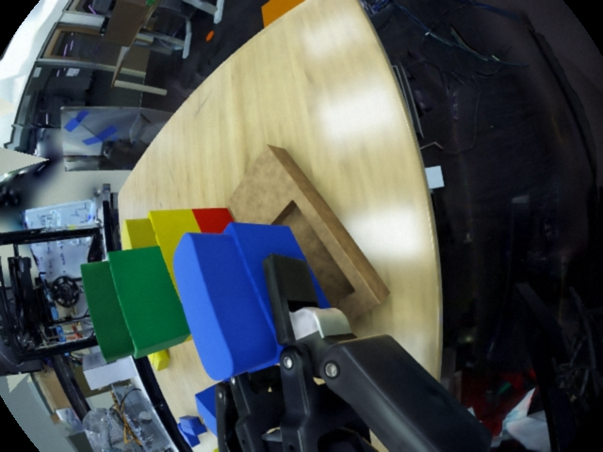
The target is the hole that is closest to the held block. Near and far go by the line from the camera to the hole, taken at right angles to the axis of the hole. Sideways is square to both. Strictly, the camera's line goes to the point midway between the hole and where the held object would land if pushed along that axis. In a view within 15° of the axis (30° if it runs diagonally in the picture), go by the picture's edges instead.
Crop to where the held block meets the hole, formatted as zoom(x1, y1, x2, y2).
zoom(120, 90, 430, 400)
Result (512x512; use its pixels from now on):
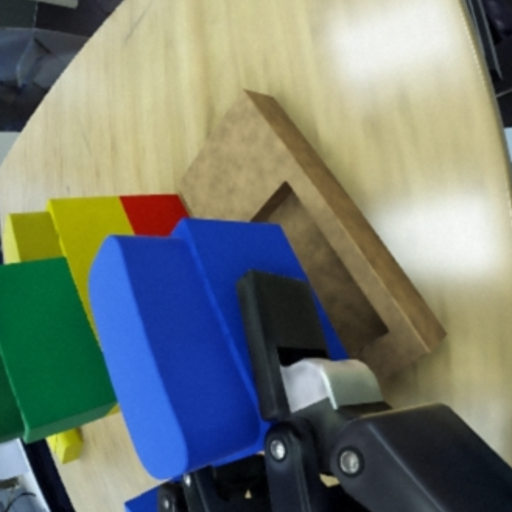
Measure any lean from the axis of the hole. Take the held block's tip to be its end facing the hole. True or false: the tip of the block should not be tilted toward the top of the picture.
False
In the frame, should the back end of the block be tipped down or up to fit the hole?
down
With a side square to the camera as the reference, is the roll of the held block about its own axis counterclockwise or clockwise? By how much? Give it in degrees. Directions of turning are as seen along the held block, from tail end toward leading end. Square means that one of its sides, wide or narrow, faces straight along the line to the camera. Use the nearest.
Counterclockwise, 18°
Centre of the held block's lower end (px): (290, 328)
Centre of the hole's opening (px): (305, 278)
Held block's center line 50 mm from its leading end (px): (154, 353)
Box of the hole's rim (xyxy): [238, 179, 390, 373]
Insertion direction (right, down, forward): [0.59, -0.07, 0.80]
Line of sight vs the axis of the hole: 38°
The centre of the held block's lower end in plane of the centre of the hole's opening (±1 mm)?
No
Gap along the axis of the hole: 15.5 mm
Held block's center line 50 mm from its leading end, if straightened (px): (164, 380)
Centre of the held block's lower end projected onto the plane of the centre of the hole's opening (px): (317, 316)
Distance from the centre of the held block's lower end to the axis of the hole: 14.4 mm
